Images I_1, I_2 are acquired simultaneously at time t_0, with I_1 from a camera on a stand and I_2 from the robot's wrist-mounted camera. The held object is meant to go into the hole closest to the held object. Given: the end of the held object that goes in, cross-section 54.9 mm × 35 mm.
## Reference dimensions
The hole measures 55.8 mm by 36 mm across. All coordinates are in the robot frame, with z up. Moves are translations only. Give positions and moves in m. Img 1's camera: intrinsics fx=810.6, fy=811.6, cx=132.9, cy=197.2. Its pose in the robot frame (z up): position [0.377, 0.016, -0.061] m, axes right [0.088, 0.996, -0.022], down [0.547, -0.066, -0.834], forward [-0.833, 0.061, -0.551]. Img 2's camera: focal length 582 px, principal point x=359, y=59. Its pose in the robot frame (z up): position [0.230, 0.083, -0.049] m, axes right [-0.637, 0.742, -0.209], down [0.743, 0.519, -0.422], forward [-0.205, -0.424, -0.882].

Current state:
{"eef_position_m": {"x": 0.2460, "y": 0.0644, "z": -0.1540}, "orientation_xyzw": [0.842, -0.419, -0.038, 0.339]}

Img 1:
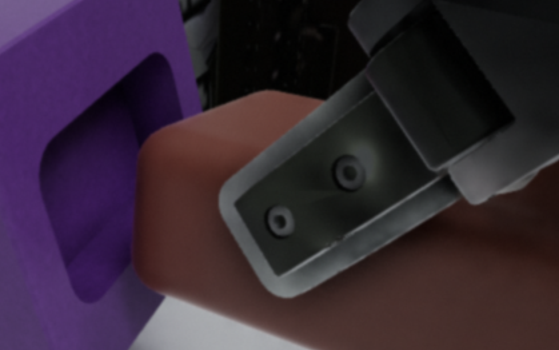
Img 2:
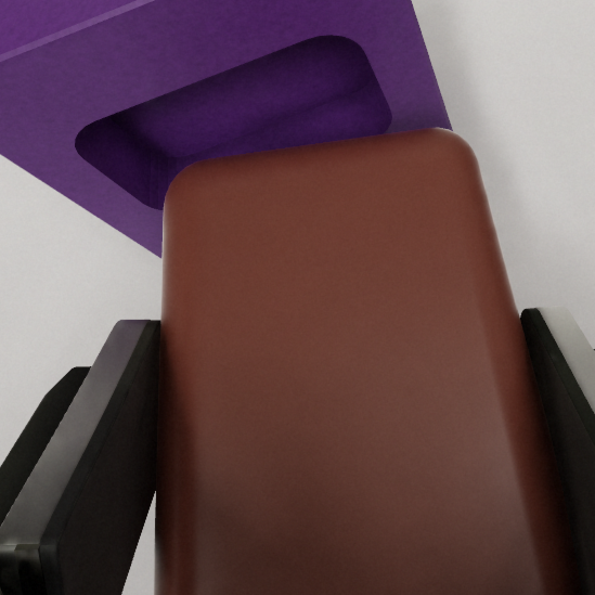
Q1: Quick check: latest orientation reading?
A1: [0.842, -0.419, -0.038, 0.339]
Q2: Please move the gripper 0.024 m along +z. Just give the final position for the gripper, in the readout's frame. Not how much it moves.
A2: {"x": 0.2460, "y": 0.0644, "z": -0.1300}
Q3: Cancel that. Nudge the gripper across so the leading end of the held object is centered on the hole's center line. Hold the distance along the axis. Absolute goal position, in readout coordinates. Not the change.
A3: {"x": 0.2553, "y": 0.0563, "z": -0.1464}
